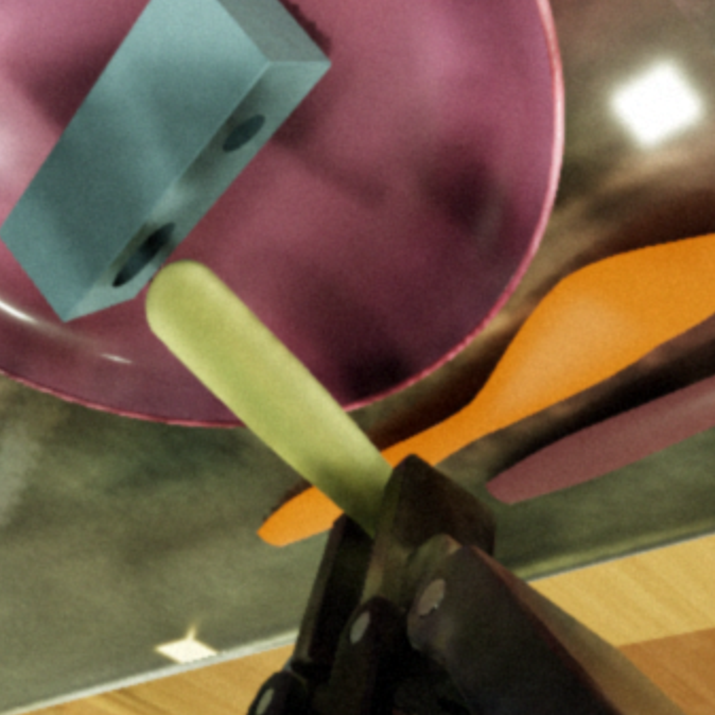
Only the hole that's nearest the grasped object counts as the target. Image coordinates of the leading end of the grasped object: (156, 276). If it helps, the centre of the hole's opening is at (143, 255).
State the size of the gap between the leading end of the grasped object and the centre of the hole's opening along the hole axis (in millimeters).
4 mm

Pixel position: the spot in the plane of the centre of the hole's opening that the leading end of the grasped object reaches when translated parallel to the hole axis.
(143, 259)

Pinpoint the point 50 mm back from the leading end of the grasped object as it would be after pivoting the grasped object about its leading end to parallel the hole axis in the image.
(306, 469)

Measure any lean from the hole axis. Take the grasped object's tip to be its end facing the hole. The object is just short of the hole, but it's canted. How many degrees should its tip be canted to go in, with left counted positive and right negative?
-6.1°

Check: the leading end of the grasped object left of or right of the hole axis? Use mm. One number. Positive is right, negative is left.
-1

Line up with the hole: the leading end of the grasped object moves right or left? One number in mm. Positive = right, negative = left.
1
